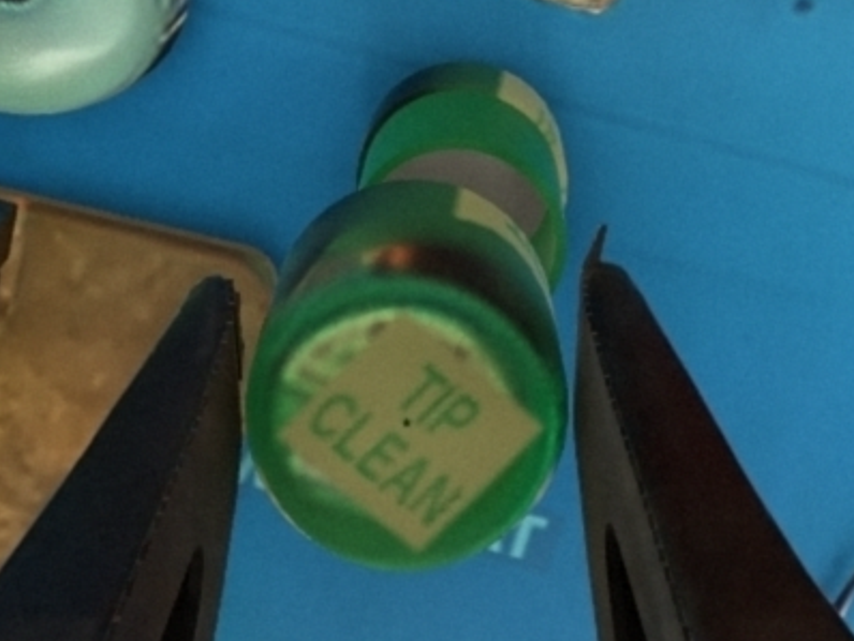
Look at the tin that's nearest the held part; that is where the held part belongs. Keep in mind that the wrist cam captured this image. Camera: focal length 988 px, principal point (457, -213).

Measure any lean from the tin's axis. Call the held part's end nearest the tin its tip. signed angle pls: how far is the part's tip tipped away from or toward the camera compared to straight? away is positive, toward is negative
+6°
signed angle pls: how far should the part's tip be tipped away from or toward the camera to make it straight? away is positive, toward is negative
-6°
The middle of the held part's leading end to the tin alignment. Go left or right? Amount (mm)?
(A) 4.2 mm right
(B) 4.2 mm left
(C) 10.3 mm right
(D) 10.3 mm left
A
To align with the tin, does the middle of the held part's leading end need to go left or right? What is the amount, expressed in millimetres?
4.2 mm right
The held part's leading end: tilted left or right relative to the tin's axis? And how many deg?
3° left
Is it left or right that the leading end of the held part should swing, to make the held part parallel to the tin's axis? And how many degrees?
3° right
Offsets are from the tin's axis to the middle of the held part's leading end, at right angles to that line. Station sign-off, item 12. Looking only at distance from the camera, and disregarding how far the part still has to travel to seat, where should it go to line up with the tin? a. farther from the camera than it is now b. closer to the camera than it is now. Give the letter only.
b
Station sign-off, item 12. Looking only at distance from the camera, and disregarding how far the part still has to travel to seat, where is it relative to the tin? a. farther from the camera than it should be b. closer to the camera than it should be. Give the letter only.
a
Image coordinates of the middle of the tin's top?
(457, 242)
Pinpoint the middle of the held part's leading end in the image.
(411, 318)
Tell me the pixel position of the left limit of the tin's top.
(347, 230)
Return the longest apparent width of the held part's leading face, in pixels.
281
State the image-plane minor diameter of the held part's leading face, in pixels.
275
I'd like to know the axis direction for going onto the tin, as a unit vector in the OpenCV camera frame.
[0.04, -0.11, 0.99]
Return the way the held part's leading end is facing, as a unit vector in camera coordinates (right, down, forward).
[-0.02, -0.01, 1.00]
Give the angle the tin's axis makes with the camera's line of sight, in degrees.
31
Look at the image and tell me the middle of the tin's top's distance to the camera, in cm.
13.0 cm
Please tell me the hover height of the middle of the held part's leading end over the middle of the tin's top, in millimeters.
13.4
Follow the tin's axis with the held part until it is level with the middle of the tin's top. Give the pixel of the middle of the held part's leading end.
(421, 246)
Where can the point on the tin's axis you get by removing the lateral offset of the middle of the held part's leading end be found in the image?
(452, 314)
